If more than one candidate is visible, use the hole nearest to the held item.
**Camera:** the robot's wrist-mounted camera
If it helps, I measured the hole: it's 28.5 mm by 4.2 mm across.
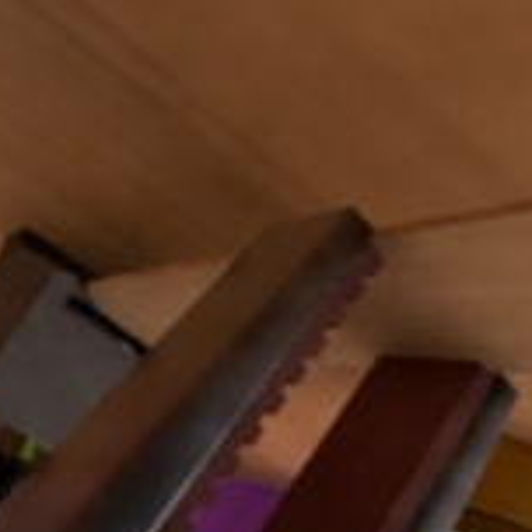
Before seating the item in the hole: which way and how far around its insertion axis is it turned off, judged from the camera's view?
clockwise 9°
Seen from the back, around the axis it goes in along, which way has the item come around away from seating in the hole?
Clockwise
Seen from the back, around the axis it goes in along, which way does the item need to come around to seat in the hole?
Counterclockwise
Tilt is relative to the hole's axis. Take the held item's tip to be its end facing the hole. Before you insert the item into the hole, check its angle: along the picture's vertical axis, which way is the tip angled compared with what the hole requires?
Down
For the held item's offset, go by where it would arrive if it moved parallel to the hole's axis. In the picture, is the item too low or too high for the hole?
It's too high in the picture.
